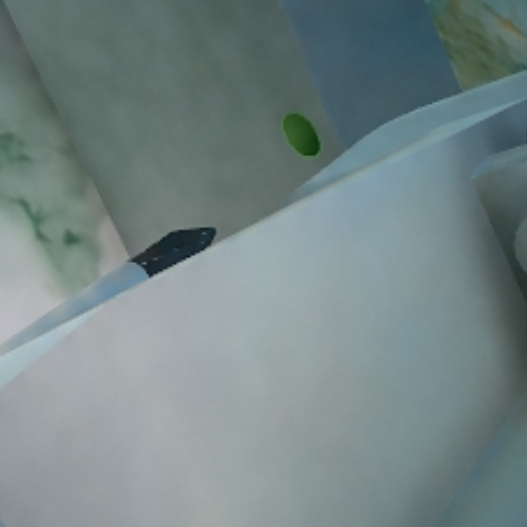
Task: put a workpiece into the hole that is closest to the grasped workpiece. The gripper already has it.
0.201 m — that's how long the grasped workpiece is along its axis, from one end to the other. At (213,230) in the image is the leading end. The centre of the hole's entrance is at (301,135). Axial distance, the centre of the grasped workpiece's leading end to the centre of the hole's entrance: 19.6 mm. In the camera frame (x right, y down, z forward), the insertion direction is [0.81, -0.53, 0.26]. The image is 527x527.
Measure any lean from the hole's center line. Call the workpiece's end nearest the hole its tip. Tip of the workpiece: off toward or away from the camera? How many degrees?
Away, 10°
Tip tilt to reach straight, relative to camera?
10° toward the camera.
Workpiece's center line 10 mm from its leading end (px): (163,264)
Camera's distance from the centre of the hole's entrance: 21.1 cm
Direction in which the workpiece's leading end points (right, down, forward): [0.76, -0.48, 0.43]
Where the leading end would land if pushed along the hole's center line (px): (320,157)
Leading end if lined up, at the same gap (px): (194,206)
